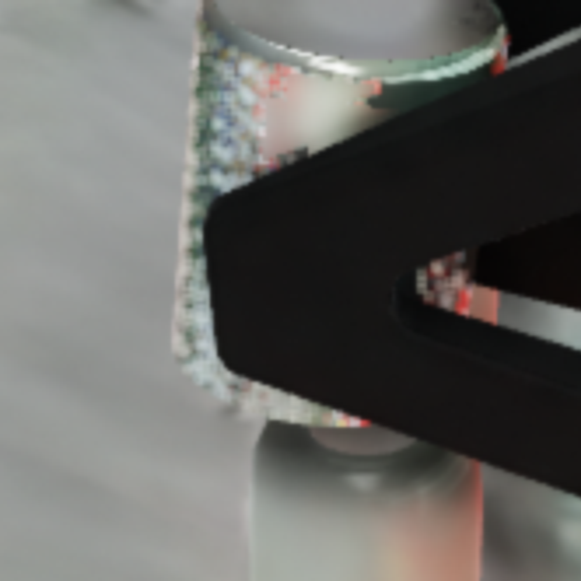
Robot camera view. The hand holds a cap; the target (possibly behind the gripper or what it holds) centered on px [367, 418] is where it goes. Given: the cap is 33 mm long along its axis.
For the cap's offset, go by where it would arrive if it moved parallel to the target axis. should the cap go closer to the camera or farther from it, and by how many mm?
closer to the camera, 2.7 mm
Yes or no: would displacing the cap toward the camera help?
Yes
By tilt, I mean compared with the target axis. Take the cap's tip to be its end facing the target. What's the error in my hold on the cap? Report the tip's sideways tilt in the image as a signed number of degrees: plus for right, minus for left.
-5°
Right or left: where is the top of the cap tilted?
right
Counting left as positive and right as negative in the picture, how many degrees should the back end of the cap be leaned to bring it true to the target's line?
5°
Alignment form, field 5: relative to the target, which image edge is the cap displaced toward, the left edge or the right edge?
Left edge
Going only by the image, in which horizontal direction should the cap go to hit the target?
Rightward
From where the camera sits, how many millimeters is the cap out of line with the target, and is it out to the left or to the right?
4.6 mm, to the left
